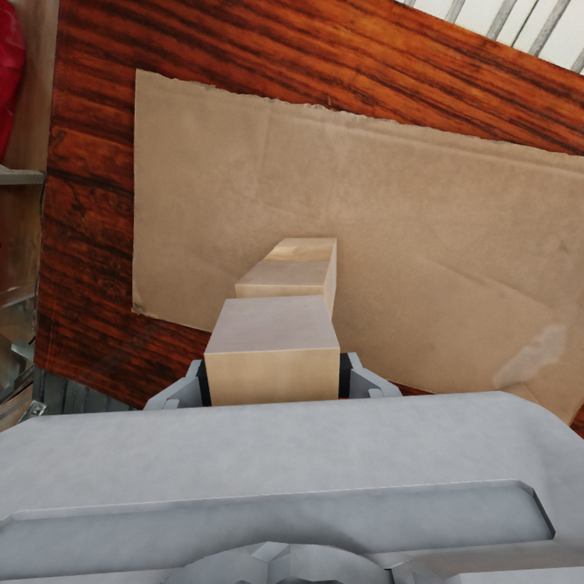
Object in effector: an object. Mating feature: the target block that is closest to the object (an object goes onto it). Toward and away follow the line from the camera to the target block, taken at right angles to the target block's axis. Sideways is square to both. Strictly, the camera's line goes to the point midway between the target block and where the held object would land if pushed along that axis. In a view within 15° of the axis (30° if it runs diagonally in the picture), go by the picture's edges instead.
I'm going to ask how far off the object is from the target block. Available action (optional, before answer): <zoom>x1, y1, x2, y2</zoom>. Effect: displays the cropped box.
<zoom>170, 240, 350, 420</zoom>
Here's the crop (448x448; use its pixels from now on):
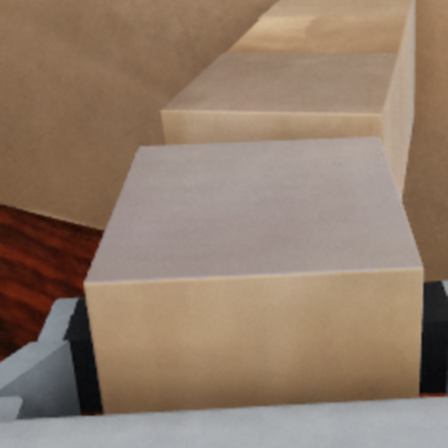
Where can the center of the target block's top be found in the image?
(274, 220)
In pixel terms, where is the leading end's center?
(265, 249)
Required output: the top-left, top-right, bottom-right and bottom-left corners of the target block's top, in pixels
(158, 108), (384, 112), (386, 327), (180, 313)
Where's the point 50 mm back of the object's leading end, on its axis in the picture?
(261, 381)
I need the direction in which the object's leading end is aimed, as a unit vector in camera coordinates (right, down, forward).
[-0.03, -0.38, 0.93]
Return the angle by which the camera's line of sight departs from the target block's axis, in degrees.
30 degrees
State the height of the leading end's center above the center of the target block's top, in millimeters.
9.2 mm
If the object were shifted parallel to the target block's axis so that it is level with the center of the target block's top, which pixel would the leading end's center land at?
(272, 232)
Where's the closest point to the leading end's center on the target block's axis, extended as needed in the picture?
(267, 237)
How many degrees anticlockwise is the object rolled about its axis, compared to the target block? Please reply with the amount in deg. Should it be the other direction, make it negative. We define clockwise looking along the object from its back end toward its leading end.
-1
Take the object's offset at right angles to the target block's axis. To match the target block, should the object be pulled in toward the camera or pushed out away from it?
Pulled in
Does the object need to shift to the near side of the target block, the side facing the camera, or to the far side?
near
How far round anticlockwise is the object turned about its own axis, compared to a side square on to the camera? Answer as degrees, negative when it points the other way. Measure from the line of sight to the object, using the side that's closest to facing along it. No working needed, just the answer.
+4
